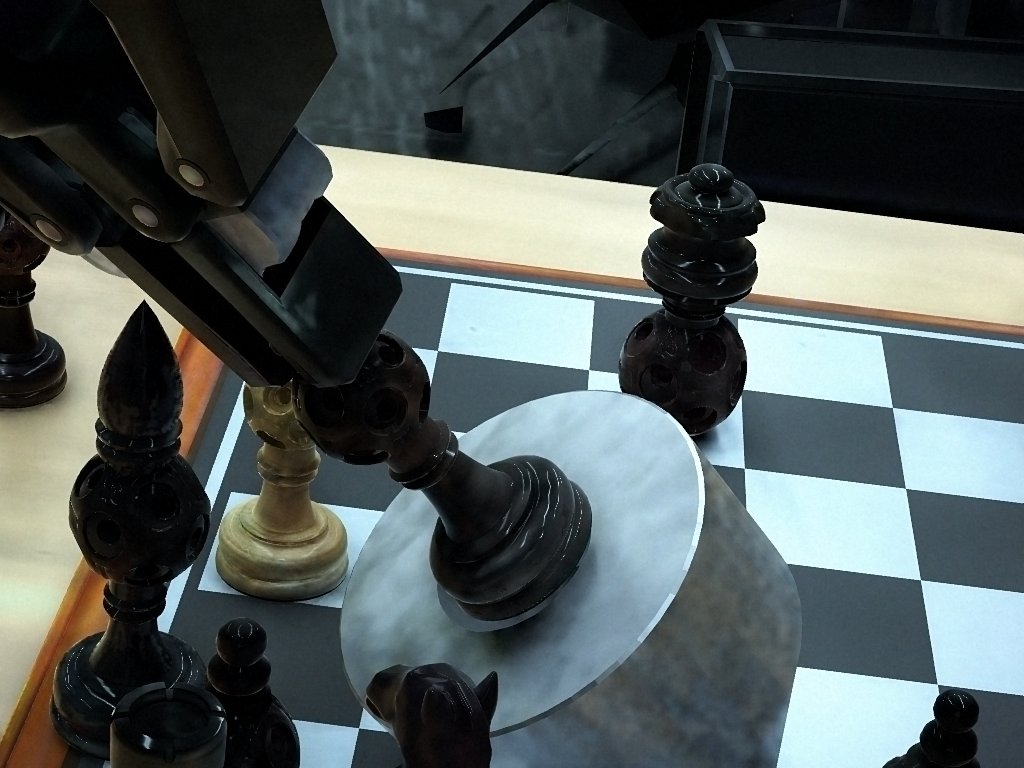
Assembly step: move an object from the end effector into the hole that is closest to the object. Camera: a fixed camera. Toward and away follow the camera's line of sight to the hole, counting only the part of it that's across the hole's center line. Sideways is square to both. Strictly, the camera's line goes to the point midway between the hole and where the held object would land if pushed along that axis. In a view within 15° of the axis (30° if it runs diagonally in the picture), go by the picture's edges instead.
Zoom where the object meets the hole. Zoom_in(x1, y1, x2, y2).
zoom_in(270, 268, 770, 768)
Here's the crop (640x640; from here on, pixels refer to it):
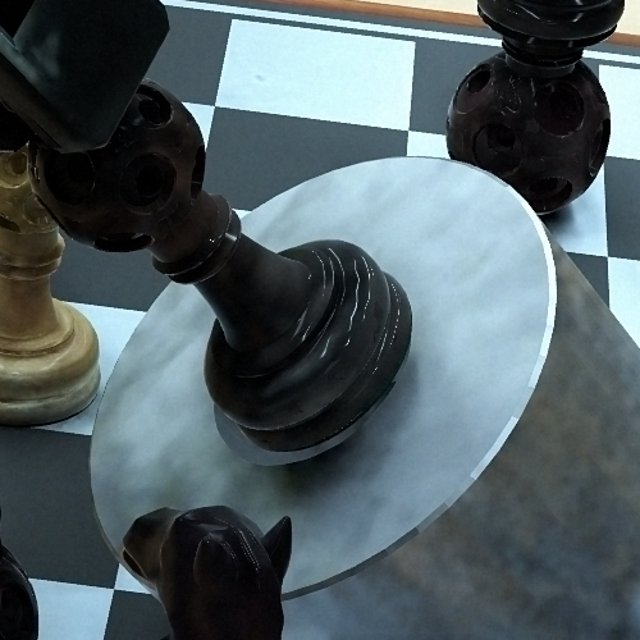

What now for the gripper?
Tilt the object's back end 3° to the right and 5° toward the viewer, pivoting on its leading end. Shift the object 1.8 mm to the left and 7.6 mm away from the viewer. Then guide it straight in.

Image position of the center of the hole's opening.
[312, 368]

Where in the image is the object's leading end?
[327, 364]

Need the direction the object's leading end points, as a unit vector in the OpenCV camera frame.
[0.59, 0.61, 0.54]

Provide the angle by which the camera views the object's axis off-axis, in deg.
54°

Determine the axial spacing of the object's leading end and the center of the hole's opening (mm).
5.3 mm

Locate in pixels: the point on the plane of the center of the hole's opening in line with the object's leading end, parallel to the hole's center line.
[347, 386]

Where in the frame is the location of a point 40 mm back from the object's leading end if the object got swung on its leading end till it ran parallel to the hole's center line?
[163, 182]
